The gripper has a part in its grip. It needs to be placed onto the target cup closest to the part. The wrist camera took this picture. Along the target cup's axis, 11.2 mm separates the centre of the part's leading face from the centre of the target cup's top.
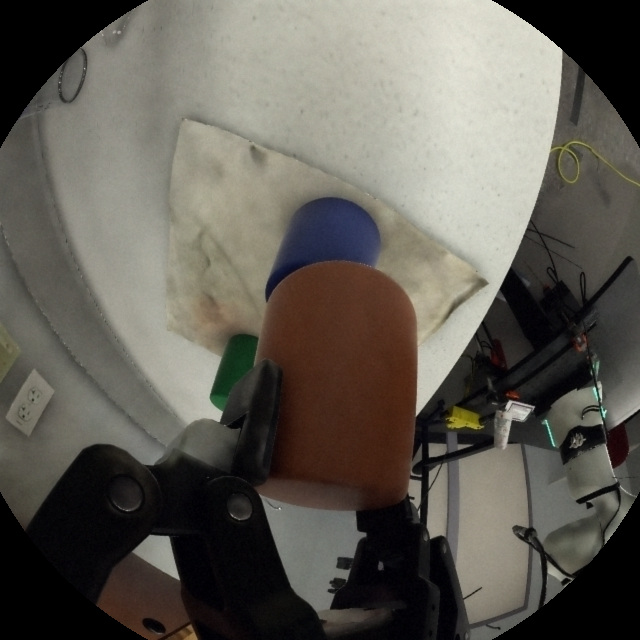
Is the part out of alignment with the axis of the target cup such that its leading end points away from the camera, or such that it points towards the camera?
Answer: Away

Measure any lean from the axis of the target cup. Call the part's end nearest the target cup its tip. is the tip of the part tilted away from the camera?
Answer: yes

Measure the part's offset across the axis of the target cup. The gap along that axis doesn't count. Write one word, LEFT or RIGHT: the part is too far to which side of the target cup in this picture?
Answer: RIGHT

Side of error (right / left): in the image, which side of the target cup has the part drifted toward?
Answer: Right

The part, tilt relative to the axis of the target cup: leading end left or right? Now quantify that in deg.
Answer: 3° left

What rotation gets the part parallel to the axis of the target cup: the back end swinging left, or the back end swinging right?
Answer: Left

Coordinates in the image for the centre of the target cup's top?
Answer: [309, 306]

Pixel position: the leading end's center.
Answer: [339, 329]

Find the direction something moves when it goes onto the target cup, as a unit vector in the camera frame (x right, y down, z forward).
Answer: [0.19, -0.67, 0.72]

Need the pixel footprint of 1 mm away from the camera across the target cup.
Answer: 1.4

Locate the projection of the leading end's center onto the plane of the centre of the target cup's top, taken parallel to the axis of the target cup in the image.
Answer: [342, 315]

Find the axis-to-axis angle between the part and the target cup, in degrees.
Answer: 5
